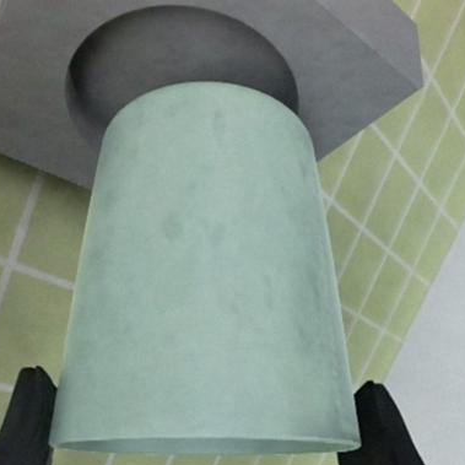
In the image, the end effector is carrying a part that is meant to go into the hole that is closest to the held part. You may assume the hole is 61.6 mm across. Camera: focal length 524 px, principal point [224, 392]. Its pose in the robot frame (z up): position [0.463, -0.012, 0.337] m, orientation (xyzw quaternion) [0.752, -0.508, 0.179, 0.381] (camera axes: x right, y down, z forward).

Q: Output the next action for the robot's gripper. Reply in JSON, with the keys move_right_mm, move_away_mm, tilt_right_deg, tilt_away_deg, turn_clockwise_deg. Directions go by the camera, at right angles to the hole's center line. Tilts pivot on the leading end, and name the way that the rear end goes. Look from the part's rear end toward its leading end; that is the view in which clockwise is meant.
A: {"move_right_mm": -6.8, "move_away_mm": -5.0, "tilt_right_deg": -1, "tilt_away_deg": -5, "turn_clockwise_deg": 0}
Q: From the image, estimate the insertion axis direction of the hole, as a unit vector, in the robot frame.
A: [0.84, 0.00, -0.53]
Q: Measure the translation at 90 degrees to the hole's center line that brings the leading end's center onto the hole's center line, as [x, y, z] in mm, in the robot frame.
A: [-0.9, 8.3, -1.4]
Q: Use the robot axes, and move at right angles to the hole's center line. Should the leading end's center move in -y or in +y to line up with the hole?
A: +y
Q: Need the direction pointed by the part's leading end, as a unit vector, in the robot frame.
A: [0.87, 0.07, -0.49]
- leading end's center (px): [207, 149]
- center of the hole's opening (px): [183, 114]
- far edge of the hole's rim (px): [184, 186]
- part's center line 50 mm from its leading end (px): [207, 324]
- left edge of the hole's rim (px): [67, 108]
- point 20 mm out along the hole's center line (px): [181, 179]
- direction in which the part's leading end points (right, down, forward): [0.00, -0.99, 0.16]
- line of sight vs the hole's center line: 48°
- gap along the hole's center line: 6.6 mm
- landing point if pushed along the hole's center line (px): [208, 129]
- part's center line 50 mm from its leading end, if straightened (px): [205, 318]
